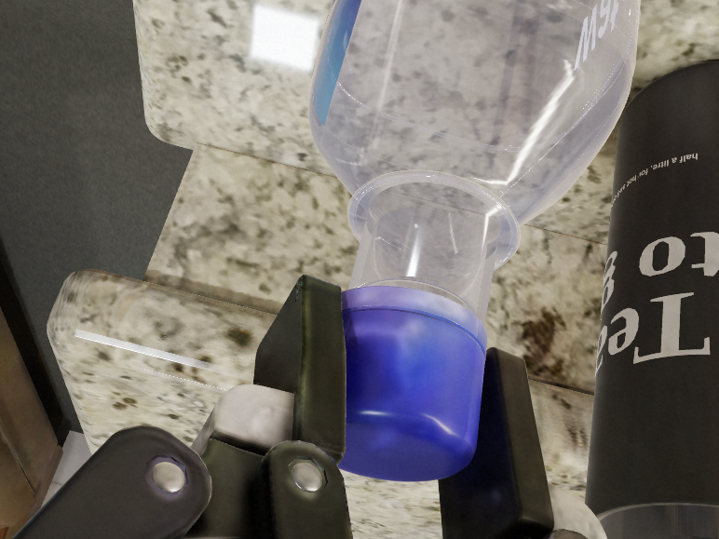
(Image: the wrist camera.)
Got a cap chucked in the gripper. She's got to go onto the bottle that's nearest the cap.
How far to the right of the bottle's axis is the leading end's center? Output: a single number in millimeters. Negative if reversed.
-1.9
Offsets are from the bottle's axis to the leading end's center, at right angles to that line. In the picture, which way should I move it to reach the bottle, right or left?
right
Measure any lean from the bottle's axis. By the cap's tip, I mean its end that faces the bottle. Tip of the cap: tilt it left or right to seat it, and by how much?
Right by 4°
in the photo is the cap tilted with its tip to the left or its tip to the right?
left
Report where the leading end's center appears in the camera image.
(400, 330)
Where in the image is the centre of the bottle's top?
(414, 314)
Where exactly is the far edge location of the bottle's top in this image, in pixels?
(407, 346)
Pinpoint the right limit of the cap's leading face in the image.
(486, 343)
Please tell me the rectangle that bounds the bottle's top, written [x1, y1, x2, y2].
[345, 275, 484, 349]
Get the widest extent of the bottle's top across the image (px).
141 px
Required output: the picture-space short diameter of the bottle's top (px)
70 px
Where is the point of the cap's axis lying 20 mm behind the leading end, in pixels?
(385, 435)
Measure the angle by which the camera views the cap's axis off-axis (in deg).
62°
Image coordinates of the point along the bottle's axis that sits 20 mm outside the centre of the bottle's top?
(393, 415)
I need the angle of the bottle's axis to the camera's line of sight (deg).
60°
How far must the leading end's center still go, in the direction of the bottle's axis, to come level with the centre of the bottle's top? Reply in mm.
3.9 mm
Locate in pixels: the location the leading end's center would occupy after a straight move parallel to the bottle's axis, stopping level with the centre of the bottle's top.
(404, 311)
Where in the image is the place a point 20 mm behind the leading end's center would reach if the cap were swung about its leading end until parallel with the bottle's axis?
(377, 433)
